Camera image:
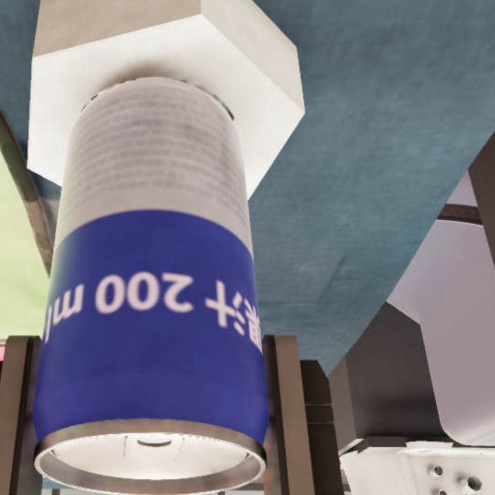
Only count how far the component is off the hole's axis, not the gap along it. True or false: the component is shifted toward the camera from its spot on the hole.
True
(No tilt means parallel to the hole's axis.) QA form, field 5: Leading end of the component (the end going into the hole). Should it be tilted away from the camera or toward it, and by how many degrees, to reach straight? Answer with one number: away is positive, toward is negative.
-6°
